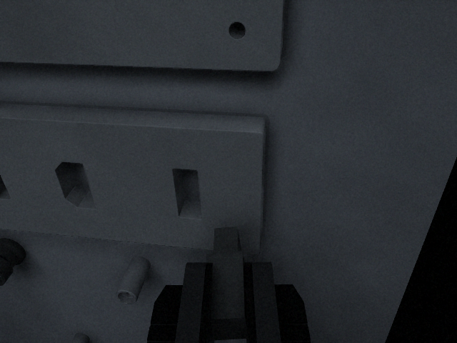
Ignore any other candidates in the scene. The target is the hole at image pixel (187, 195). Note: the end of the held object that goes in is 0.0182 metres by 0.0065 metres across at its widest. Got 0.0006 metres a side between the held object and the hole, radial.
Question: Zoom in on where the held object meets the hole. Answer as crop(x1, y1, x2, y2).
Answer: crop(90, 63, 370, 343)
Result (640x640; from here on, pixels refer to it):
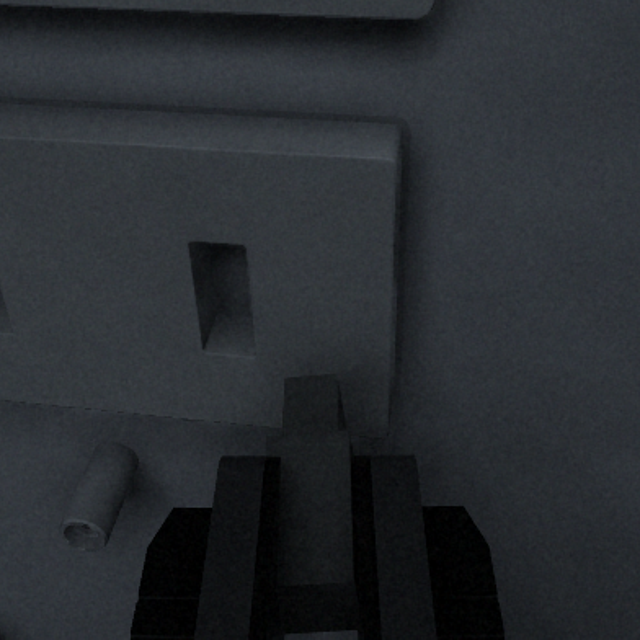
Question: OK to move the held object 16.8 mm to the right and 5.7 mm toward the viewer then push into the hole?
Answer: No. That move goes the wrong way. Swing the held object's tail end 8.3° to the left, pivoting on its leading end. Turn it 6.0° clockwise, as seen from its tail end. Move the held object 16.8 mm to the left and 5.7 mm toward the viewer. Then push it straight in.
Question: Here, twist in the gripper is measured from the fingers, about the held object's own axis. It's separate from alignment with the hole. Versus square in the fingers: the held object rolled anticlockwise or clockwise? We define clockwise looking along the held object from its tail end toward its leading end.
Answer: Anticlockwise
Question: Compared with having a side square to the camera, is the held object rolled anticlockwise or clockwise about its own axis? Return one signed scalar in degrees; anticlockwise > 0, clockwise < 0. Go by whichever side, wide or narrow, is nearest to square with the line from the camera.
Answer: 8.0
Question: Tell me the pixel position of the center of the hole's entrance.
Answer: [223, 302]
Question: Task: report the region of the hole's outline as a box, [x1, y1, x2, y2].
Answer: [187, 241, 255, 357]
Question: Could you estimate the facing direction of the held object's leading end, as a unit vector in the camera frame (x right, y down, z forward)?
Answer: [0.01, -0.62, 0.79]
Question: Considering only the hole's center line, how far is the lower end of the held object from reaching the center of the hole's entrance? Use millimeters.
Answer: 11.2 mm
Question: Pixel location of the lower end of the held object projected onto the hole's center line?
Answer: [201, 359]
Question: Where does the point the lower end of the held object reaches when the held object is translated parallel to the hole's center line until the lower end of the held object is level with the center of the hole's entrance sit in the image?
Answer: [332, 364]
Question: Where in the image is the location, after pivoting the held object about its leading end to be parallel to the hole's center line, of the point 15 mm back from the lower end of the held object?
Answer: [301, 521]
